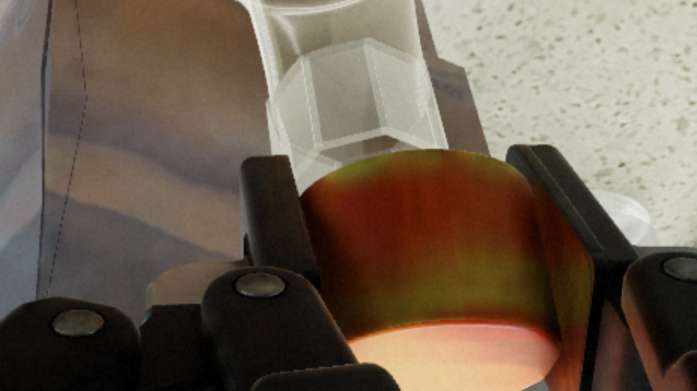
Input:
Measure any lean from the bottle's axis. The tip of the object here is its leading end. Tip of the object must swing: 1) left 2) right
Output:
1

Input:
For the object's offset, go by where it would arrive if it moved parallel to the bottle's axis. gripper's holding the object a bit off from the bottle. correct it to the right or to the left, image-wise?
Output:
to the left

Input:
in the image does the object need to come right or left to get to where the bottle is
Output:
left

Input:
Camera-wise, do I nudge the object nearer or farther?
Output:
farther

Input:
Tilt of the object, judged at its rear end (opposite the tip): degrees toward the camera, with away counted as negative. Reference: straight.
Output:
-16°

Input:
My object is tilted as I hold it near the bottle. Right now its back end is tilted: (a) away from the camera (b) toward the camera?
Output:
a
